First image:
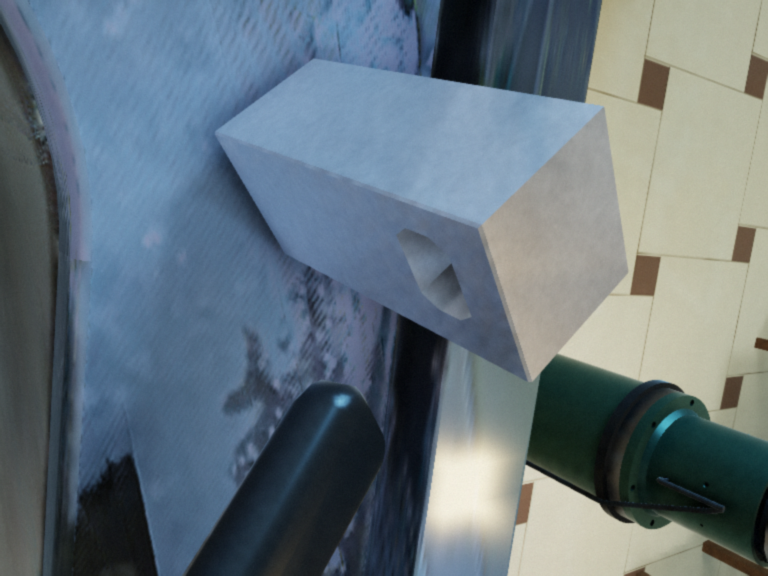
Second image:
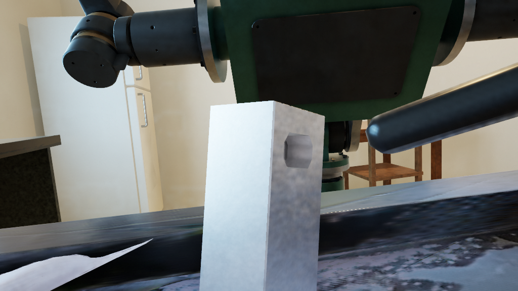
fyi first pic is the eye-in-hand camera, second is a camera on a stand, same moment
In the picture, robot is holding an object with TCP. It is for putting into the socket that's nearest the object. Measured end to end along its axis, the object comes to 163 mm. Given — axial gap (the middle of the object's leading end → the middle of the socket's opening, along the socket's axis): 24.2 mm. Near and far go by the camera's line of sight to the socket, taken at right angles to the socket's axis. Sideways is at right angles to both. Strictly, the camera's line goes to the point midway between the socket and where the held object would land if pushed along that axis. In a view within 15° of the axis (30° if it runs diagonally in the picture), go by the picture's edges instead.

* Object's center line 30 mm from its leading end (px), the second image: [485, 101]
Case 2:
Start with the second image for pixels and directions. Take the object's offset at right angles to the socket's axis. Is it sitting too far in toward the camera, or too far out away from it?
Too far out away from it
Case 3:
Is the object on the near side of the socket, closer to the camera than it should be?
No
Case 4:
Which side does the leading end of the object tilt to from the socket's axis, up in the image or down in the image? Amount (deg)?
Down, 20°
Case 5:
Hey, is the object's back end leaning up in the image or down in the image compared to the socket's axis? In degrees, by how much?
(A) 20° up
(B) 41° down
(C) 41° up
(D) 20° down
A
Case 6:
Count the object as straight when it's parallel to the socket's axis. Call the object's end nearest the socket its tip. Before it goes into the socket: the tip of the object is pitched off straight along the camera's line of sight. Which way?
Away from the lens
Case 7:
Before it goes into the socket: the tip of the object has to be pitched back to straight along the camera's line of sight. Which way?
Toward the lens
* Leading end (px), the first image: [355, 402]
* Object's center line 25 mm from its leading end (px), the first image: [266, 552]
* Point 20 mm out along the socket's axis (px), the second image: [354, 153]
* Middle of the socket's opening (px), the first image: [434, 276]
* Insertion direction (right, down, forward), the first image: [0.68, -0.65, 0.34]
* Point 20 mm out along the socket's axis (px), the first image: [349, 358]
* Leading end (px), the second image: [372, 140]
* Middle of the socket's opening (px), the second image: [299, 151]
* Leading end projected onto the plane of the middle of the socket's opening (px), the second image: [304, 139]
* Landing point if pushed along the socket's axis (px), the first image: [458, 298]
